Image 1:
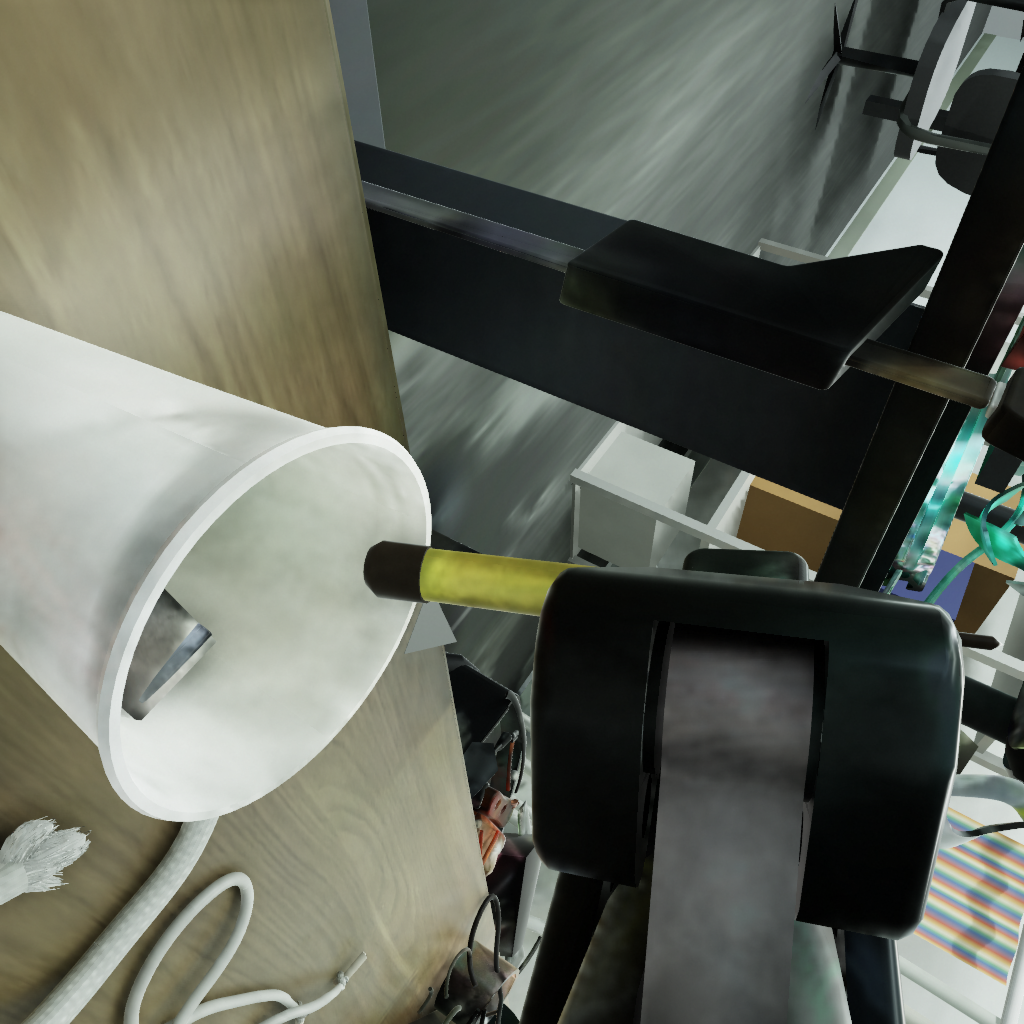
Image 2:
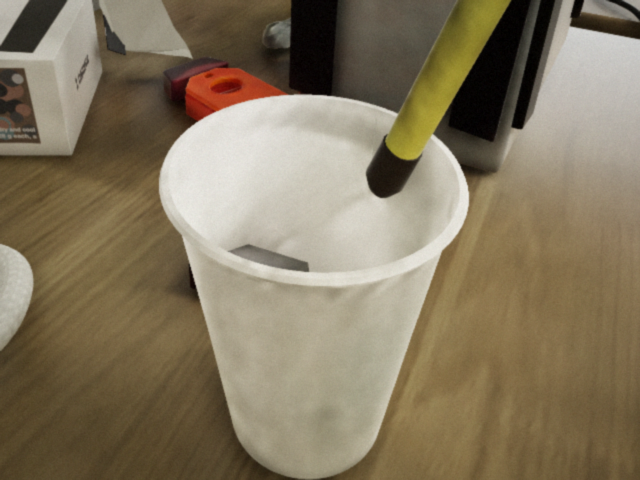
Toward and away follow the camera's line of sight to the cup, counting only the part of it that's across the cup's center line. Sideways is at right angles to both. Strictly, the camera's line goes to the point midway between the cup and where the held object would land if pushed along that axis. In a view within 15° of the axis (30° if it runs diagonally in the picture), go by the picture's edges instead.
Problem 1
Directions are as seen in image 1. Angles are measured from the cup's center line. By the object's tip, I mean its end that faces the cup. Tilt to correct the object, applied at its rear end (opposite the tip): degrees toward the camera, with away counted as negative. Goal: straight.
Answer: 2.7°

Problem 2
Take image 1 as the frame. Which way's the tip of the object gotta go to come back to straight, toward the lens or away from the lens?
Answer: Away

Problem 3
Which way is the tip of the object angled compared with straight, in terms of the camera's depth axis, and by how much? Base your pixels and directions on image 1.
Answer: Toward the camera, 2.7°

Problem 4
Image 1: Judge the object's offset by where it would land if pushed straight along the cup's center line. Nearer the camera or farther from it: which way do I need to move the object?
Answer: Nearer the camera.

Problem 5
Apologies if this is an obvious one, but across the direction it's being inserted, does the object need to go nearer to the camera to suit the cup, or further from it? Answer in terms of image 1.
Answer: nearer

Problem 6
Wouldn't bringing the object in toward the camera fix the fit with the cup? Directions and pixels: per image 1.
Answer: Yes

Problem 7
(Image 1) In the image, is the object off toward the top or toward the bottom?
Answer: Top

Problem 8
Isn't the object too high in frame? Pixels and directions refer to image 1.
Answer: Yes

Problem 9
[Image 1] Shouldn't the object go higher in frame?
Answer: No

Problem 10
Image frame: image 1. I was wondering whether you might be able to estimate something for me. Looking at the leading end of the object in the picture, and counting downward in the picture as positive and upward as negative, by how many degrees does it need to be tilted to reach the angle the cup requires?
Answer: -18.2°

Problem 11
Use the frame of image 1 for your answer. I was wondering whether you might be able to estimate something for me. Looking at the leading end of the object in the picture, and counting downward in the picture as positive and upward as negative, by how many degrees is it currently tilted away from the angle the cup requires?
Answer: +18.2°

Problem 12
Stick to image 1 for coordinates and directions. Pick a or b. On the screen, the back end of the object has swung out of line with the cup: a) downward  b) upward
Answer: b
